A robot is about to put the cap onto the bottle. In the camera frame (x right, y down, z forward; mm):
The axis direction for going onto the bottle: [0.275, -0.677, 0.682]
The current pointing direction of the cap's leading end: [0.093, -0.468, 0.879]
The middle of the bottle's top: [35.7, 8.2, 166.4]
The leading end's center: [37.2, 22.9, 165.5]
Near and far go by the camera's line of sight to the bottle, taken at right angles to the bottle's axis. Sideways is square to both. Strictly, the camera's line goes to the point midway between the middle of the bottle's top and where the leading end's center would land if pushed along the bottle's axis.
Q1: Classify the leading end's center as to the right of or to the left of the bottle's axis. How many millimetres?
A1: 4.0 mm right
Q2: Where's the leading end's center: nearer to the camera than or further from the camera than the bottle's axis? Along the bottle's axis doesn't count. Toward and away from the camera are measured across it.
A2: Further
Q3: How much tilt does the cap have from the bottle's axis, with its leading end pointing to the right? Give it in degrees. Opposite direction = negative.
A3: -11
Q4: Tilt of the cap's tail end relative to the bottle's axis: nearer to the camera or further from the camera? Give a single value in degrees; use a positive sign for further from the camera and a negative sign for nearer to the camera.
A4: -17
